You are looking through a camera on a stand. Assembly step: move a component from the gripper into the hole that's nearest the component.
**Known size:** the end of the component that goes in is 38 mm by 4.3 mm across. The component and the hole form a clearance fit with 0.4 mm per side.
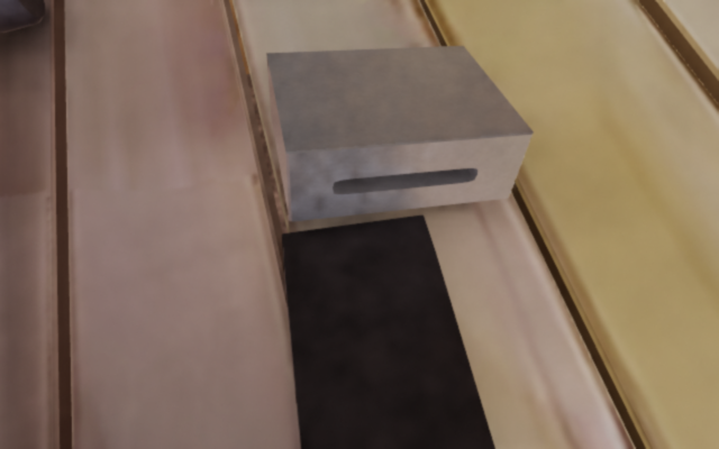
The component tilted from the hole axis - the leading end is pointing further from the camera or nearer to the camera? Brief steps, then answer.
Leading end at (353, 224)
30 mm back along its center line: (373, 323)
If it were straight, that would be at (381, 318)
The difference has a component of 2.3 px further from the camera
At about 2.41 px/mm, that's 2.3 / 2.41 = 1.0 mm
Its back end leans asin(1.0 / 30) = 2° that way, so its leading end points nearer to the camera
Answer: nearer

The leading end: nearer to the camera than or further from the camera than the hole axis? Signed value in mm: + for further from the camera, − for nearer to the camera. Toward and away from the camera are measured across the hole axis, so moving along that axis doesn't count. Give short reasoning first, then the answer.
Leading end at (353, 224), hole at (407, 181)
Gap along the axis ≈ 1.6 mm
Pushed straight in, it lands at (352, 220)
Its miss has a component of 17.6 px further from the camera
Scale that way ≈ 2.69 px/mm
Offset = 17.6 / 2.69 = 6.5 mm
Answer: 6.5

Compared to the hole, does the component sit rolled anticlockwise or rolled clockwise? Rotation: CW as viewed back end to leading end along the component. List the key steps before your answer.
Across its leading end, its midline runs from (282, 234) to (422, 215)
Matched to the hole, that would run from (282, 229) to (421, 220)
So it's rolled about 6° anticlockwise
Answer: anticlockwise

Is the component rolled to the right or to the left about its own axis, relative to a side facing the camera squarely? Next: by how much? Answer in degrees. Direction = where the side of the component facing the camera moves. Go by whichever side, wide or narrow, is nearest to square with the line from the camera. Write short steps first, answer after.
Across its leading end, its midline runs from (282, 234) to (422, 215)
Square to the camera, that would run from (284, 238) to (422, 211)
So it's rolled about 5° to the right
Answer: 5 deg right

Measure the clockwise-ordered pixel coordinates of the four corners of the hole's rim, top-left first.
(332, 180), (479, 166), (475, 181), (332, 195)

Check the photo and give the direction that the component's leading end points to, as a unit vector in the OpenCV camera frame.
[-0.16, -0.74, 0.65]

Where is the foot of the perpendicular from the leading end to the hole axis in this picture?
(409, 185)
